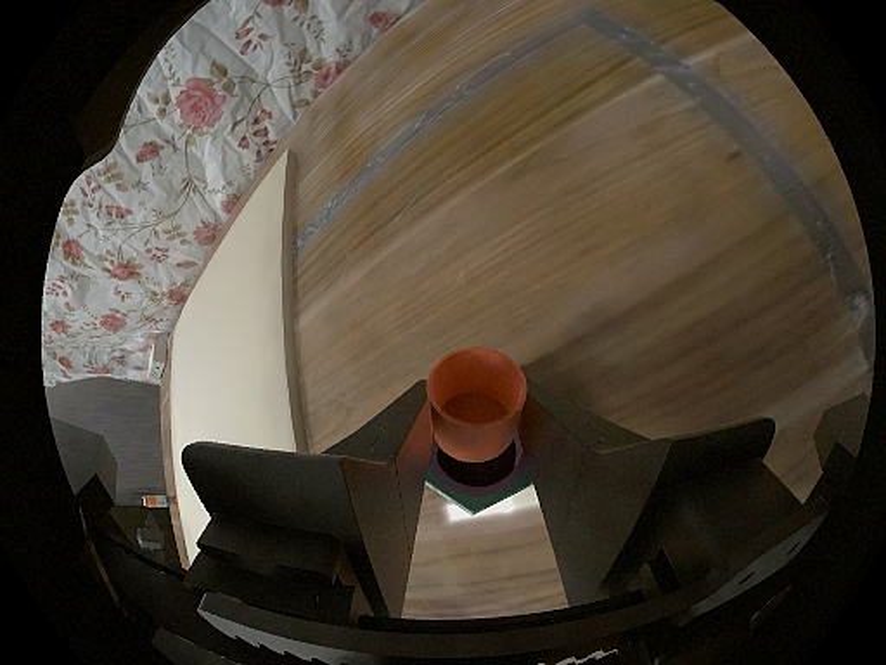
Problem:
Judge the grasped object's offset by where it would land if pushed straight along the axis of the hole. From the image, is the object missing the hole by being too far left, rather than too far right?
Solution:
Yes
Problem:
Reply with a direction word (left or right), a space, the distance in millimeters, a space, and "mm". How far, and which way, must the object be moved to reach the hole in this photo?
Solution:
right 2.1 mm
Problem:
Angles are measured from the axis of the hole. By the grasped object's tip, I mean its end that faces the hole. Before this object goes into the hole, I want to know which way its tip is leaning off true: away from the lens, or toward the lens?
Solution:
Toward the lens
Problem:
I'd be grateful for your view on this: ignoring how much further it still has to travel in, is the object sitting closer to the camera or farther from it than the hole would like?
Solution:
farther
